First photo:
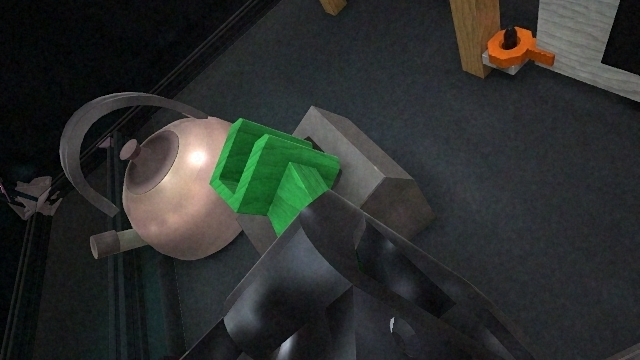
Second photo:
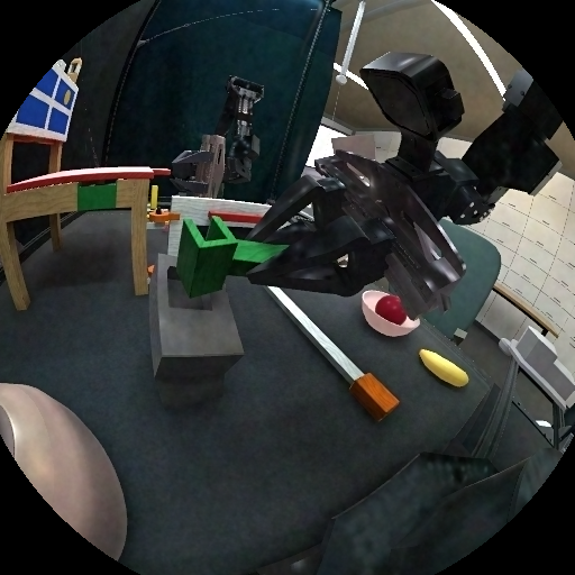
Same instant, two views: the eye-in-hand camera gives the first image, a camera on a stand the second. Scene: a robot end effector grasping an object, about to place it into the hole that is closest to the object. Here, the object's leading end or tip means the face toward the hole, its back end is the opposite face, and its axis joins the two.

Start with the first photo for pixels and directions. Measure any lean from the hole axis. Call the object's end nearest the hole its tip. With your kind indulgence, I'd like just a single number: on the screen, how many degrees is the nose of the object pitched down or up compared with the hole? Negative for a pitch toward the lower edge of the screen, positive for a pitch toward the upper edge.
-7°

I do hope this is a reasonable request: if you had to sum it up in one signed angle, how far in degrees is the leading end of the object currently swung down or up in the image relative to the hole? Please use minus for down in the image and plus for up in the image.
-7°

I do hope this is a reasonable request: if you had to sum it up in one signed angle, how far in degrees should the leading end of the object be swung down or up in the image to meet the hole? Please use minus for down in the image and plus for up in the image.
+7°

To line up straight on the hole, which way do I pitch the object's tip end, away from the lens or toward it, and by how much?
Away from the lens, 8°

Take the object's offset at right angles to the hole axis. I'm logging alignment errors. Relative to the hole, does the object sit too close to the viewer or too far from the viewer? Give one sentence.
It sits too close to the viewer.

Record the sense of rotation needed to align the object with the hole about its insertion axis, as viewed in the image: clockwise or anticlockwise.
clockwise

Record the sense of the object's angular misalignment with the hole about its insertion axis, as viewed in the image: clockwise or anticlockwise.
anticlockwise

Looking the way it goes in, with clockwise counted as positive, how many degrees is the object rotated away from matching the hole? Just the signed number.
-16
